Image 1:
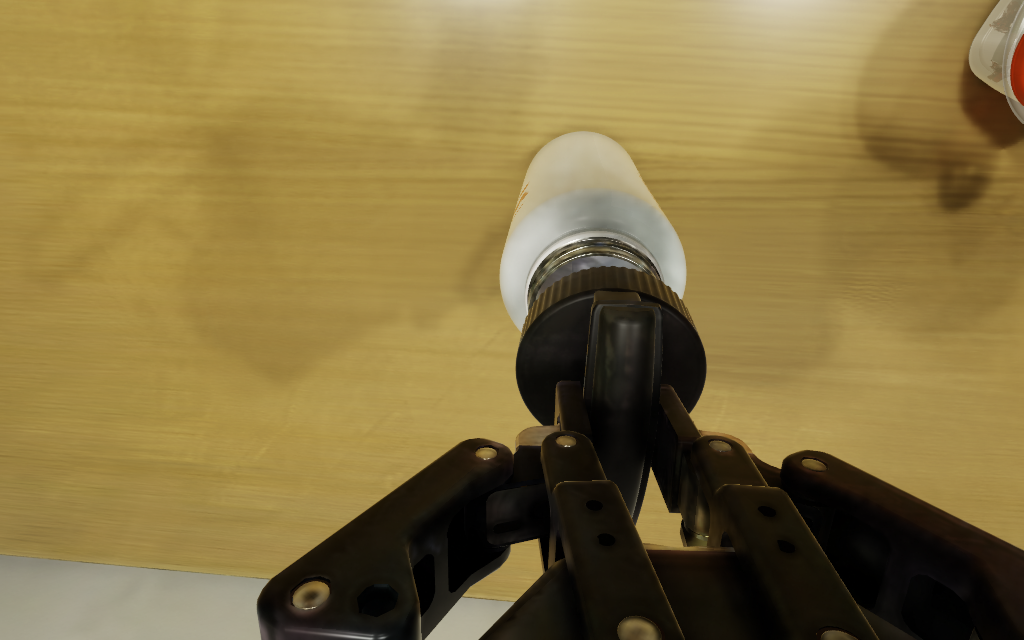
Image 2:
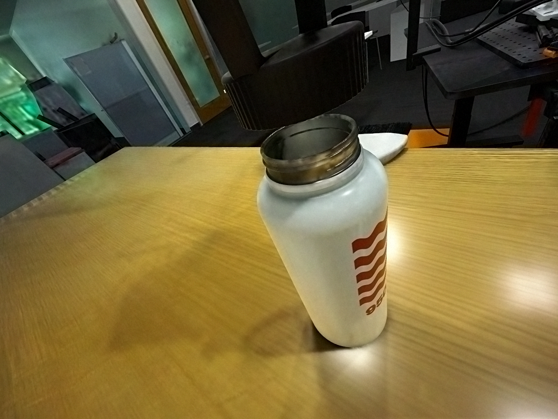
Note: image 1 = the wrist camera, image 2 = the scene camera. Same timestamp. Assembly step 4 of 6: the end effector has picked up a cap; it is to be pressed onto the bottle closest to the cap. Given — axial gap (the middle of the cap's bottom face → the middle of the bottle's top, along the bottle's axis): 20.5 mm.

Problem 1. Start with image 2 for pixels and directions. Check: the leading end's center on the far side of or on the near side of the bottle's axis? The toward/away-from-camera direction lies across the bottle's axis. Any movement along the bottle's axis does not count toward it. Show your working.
Image 2: leading end at (299, 100), bottle at (305, 134)
Image 1: leading end at (606, 345), bottle at (596, 316)
Let g be the gap along the axis, d the offset away from image 2's camera, and s the offset to the right in image 2
s ≈ 1.1 mm
In image 2 it looks 17.5 mm out along the axis: 0.92 g + 0.38 d = 17.5
In image 1 it looks 11.9 mm out along the axis: 0.45 g - 0.82 d - 0.35 s = 11.9
Solving: g = 20.6 mm, d = -3.7 mm
So: near side
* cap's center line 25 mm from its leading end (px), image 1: (609, 379)
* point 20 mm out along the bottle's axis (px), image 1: (599, 338)
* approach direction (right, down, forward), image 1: [0.09, -0.45, 0.89]
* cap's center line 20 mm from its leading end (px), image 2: (288, 57)
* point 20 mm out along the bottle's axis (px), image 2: (297, 100)
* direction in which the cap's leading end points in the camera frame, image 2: [0.32, 0.73, 0.60]
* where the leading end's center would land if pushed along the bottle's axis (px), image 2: (307, 136)
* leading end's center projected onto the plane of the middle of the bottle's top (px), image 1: (602, 321)
